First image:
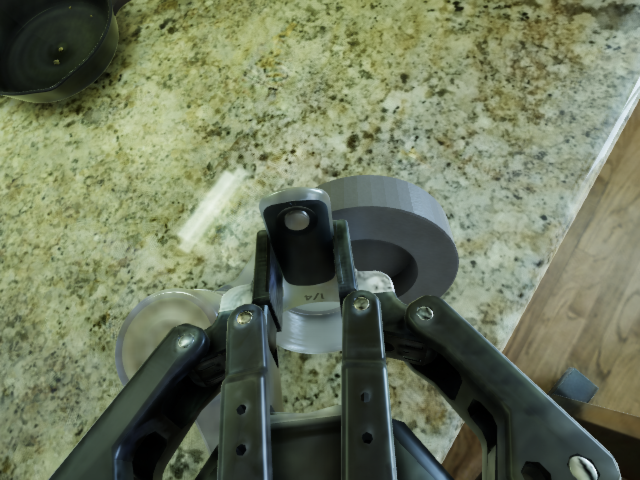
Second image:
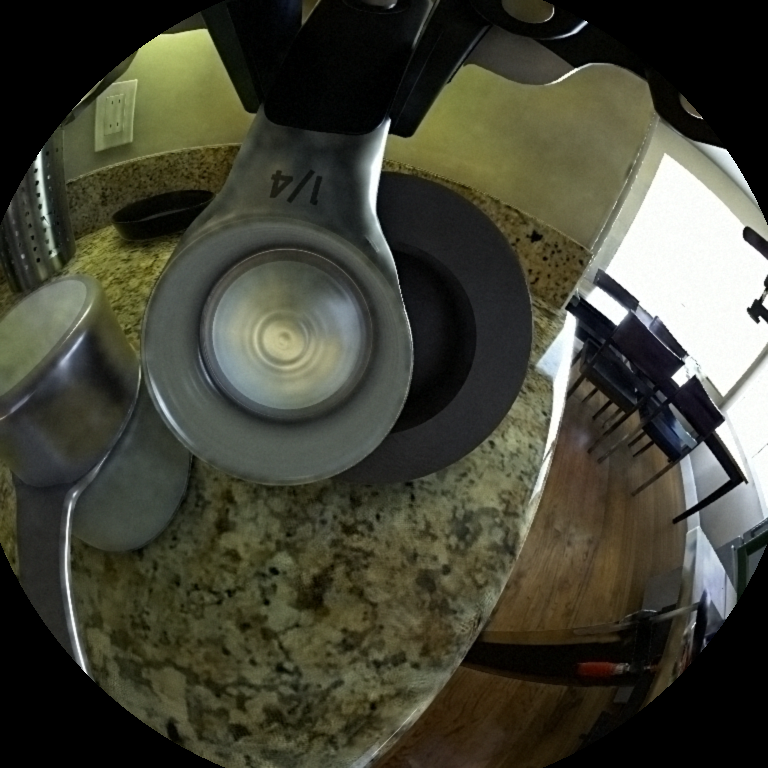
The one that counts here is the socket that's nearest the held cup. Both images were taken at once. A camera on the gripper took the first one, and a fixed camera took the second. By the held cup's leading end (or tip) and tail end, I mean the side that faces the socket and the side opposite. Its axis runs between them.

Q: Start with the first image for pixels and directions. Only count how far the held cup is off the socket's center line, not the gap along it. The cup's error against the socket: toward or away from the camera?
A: Away

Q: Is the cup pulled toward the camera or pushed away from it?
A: pushed

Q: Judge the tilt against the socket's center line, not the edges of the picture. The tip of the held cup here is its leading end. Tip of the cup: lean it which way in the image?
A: Right

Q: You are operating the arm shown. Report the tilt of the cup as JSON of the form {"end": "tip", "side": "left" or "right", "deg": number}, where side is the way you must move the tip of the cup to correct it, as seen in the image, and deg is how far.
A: {"end": "tip", "side": "right", "deg": 5.9}

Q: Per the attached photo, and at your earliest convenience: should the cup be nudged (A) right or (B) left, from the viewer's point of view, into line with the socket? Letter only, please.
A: A

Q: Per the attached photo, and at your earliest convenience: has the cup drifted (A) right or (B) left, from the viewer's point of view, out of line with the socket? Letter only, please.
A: B

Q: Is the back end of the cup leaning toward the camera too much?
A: No

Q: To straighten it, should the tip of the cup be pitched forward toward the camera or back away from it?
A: The tip should be pitched back away from the camera.
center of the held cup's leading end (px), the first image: (319, 291)
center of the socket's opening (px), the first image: (364, 275)
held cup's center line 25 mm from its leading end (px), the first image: (322, 329)
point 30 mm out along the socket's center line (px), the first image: (367, 319)
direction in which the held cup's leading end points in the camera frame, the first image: [-0.06, -0.74, 0.67]
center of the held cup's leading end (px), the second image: (284, 338)
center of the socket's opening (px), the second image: (379, 343)
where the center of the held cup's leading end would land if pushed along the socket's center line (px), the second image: (290, 334)
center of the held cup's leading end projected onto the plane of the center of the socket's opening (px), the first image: (319, 280)

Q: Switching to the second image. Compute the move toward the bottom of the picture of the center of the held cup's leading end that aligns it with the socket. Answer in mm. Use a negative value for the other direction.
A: 3.8

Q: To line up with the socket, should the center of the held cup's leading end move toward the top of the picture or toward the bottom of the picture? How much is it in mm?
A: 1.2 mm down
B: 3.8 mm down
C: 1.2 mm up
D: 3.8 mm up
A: B
